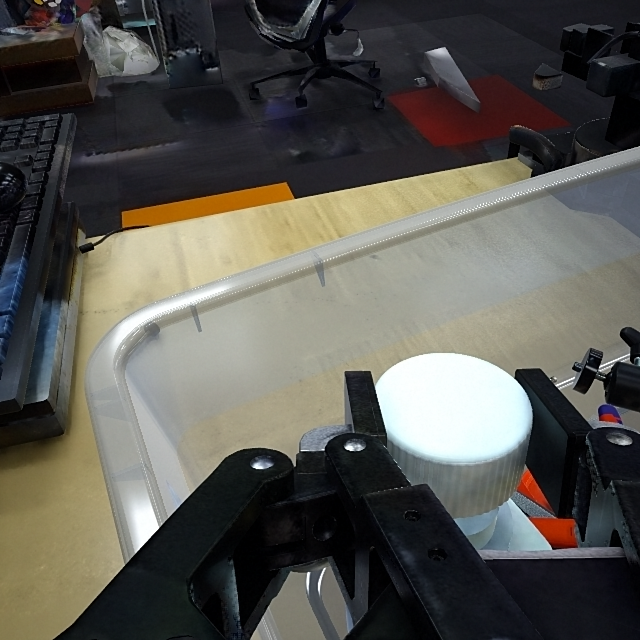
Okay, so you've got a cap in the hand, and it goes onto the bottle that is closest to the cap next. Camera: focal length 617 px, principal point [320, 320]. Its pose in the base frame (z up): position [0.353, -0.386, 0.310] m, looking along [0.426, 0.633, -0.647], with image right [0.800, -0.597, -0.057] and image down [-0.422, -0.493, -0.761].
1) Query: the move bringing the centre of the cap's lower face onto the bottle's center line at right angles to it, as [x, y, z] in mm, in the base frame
[5.3, 0.1, 0.0]

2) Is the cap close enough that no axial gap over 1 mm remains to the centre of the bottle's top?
No

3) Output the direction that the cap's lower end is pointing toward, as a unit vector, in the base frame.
[-0.05, -0.06, -1.00]

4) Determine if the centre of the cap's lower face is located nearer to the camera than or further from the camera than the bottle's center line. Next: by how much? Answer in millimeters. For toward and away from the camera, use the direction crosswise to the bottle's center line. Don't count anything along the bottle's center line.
Nearer, 4.2 mm

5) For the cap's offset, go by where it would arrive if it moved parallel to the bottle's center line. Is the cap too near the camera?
Yes
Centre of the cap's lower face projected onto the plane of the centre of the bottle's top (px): [439, 503]

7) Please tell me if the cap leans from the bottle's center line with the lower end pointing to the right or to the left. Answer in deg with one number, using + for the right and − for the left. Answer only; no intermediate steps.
1

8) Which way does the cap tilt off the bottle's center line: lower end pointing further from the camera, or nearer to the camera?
Nearer

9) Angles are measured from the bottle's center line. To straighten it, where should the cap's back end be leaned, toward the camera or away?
It should be leaned toward the camera.

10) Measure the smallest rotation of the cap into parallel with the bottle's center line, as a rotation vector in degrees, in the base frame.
[3, -3, 0]
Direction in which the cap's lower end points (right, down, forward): [0.05, 0.81, 0.59]

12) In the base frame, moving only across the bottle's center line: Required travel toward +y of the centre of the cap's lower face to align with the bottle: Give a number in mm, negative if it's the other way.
0.1
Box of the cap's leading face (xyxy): [369, 403, 522, 519]
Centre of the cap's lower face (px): [444, 455]

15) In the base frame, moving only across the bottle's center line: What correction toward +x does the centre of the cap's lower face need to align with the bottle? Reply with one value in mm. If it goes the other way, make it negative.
5.3
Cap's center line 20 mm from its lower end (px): [450, 401]
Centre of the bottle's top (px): [451, 493]
